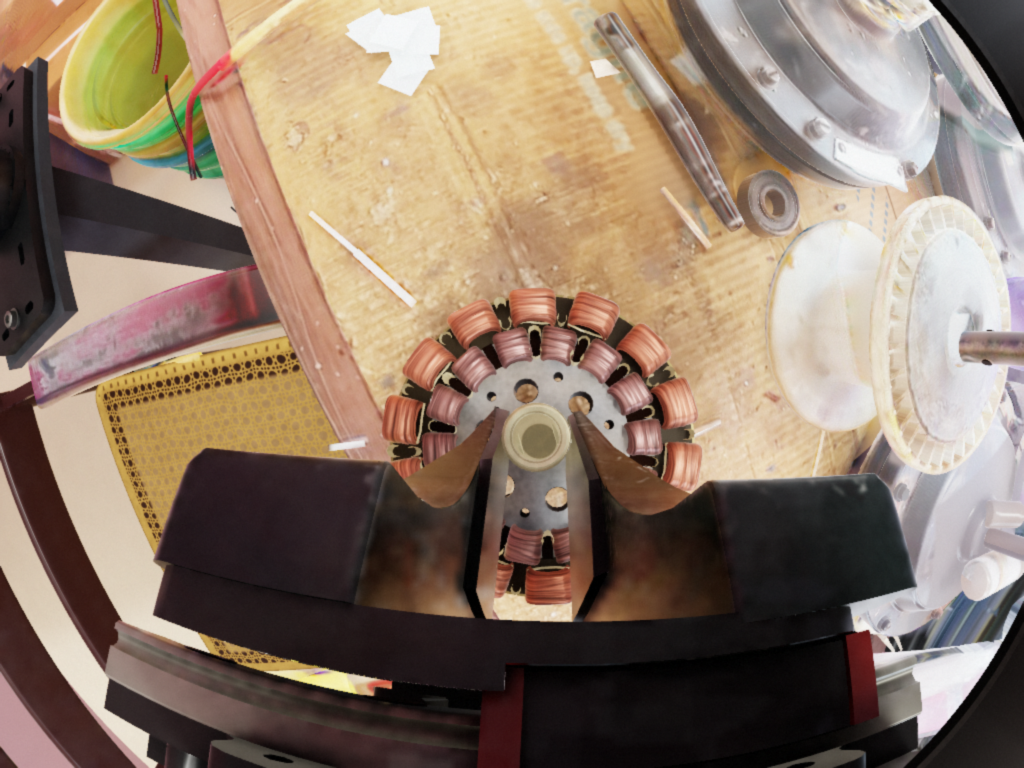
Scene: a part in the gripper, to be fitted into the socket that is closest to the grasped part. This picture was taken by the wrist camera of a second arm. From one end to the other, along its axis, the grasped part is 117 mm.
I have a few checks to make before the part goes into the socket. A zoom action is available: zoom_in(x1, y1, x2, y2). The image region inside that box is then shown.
zoom_in(864, 290, 1024, 450)
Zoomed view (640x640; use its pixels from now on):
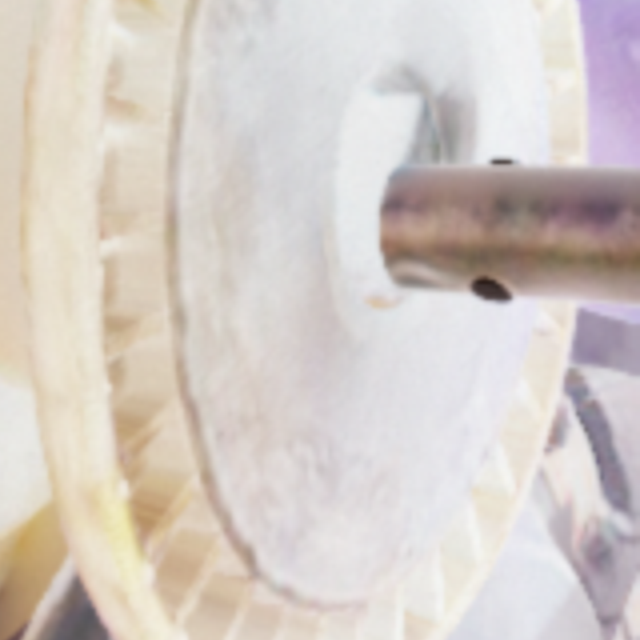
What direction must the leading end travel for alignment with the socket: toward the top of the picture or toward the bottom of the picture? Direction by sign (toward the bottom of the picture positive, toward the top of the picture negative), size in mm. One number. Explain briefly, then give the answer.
Leading end at (402, 226), socket at (391, 189)
Gap along the axis ≈ 3.5 mm
Pushed straight in, it lands at (379, 223)
Its miss has a component of 35.4 px toward the bottom of the picture
Scale that way ≈ 8.92 px/mm
Offset = 35.4 / 8.92 = 4.0 mm
Answer: -4.0
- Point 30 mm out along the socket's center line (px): (599, 214)
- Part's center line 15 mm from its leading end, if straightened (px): (505, 240)
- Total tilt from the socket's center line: 5°
